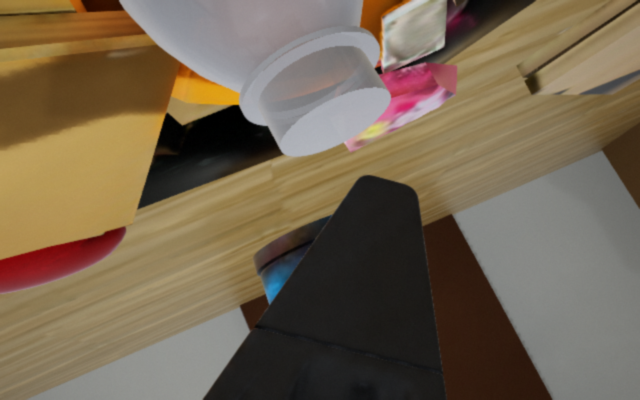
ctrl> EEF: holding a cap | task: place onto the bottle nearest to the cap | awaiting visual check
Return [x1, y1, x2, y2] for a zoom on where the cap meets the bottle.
[90, 10, 420, 340]
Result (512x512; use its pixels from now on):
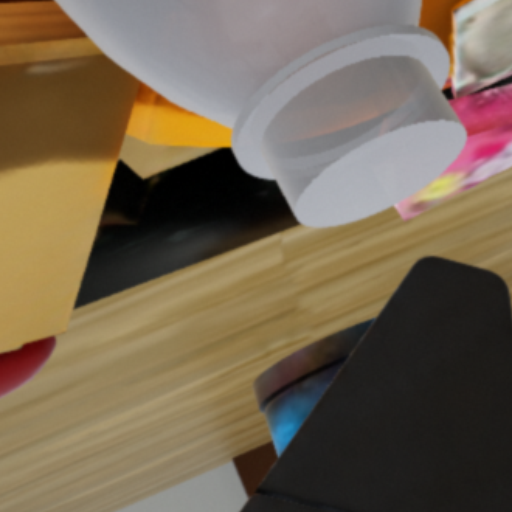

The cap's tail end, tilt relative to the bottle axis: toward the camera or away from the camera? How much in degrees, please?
toward, 1.2 deg

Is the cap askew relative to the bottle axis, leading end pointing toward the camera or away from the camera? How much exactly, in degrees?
away, 1.2 deg

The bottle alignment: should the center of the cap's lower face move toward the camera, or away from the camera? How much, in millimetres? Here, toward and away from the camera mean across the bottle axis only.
toward, 1.6 mm

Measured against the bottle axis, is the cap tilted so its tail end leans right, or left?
left
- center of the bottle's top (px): [381, 177]
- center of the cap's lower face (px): [366, 349]
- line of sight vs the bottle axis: 69.4 deg
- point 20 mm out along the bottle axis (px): [446, 305]
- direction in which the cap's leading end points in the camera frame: [-0.33, -0.90, 0.27]
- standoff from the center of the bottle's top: 20.2 mm
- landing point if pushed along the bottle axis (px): [305, 219]
